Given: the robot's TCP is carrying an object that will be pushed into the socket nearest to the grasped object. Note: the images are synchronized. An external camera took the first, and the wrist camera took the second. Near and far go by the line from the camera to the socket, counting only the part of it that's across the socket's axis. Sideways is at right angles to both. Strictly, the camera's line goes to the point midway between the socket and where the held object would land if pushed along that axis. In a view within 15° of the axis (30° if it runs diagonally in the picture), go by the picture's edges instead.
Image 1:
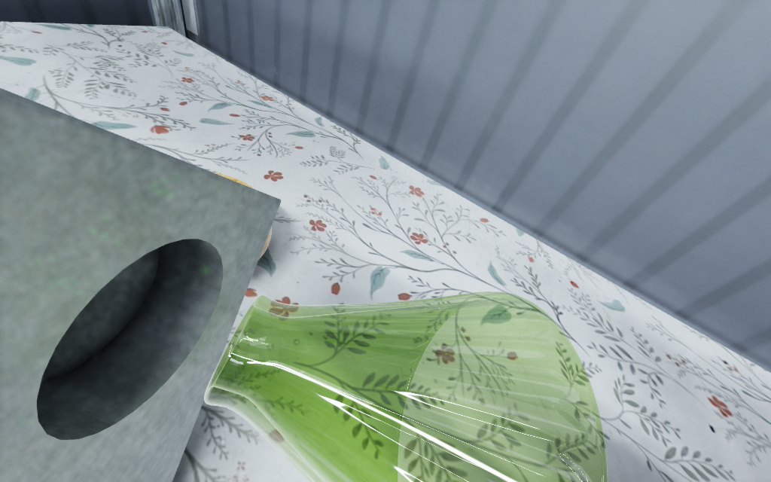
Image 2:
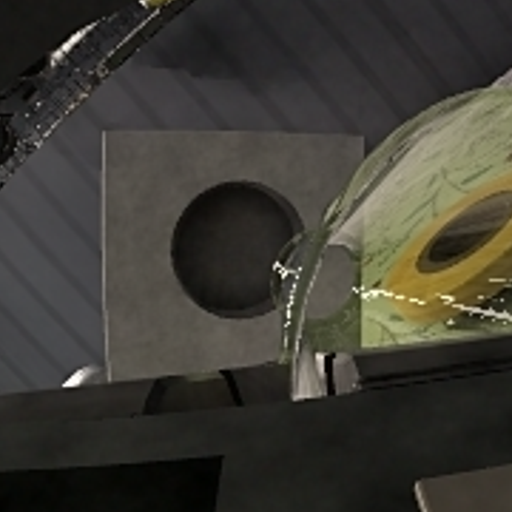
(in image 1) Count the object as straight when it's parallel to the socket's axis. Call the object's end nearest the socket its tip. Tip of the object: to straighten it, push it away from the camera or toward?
Away
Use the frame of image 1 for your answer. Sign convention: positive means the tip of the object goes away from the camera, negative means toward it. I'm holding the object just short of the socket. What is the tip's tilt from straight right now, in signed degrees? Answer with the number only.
-14
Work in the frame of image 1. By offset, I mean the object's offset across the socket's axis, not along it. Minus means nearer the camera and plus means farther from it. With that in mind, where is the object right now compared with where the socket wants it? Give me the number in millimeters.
+22.7 mm
